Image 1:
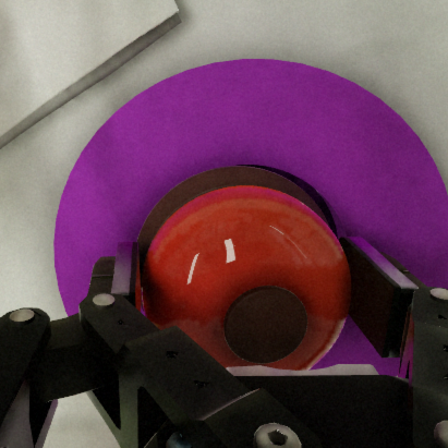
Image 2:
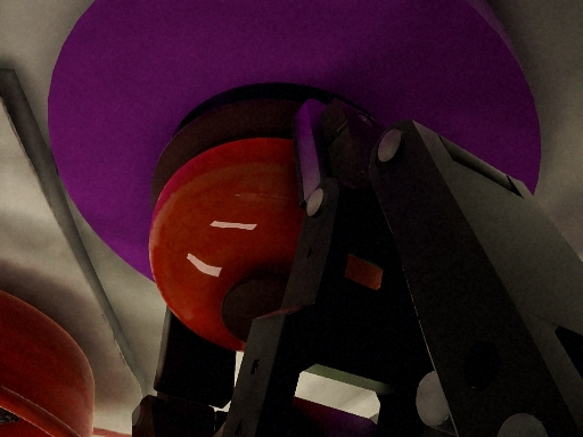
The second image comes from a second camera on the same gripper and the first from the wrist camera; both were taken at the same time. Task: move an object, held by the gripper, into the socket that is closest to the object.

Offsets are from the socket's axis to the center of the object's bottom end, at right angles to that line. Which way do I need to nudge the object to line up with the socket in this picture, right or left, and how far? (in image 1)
Right, 4 mm
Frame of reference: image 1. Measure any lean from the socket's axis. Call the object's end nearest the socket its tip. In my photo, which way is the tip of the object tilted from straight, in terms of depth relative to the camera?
Toward the camera
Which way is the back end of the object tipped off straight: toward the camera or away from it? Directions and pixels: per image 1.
The back end is tipped away from the camera.
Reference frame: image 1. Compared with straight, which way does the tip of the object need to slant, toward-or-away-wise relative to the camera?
Away from the camera
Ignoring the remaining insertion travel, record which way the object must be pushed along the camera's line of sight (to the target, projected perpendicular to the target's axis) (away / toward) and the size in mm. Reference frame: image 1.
Away, 2 mm
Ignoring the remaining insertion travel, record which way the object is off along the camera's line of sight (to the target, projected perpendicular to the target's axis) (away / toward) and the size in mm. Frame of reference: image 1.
Toward, 2 mm
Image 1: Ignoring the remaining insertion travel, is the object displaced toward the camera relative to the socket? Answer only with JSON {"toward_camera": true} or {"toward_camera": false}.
{"toward_camera": true}
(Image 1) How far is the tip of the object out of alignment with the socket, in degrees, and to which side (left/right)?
8 degrees, left
